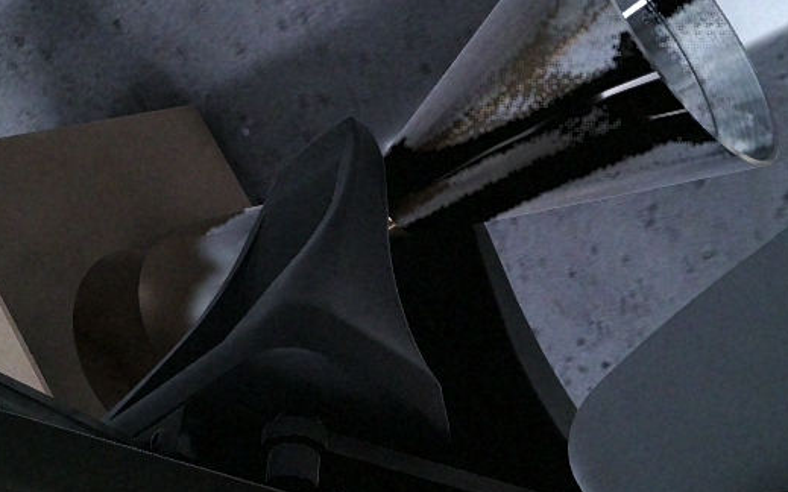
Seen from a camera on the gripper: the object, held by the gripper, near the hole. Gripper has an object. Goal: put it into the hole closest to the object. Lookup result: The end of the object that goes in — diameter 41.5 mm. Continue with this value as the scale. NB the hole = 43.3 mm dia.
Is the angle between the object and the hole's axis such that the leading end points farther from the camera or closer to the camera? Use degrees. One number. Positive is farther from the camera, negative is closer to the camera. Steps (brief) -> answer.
If it were straight, the object would be seen about 52° from end-on
It's seen about 43° from end-on
Its back end leans 52 - 43 = 9° closer to the camera, so its leading end points farther from the camera
=> 9
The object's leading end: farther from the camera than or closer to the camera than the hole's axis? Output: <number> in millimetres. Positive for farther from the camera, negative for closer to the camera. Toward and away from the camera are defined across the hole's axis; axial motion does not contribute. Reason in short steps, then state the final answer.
Leading end at (222, 310), hole at (163, 344)
Gap along the axis ≈ 5.2 mm
Pushed straight in, it lands at (206, 320)
Its miss has a component of 49.5 px farther from the camera
Scale that way ≈ 3.22 px/mm
Offset = 49.5 / 3.22 = 15.4 mm
=> 15.4
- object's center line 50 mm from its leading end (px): (381, 210)
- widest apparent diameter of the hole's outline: 215 px
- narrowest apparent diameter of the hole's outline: 151 px
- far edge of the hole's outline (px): (221, 309)
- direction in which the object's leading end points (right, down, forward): [-0.66, 0.48, 0.57]
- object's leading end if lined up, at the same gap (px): (180, 334)
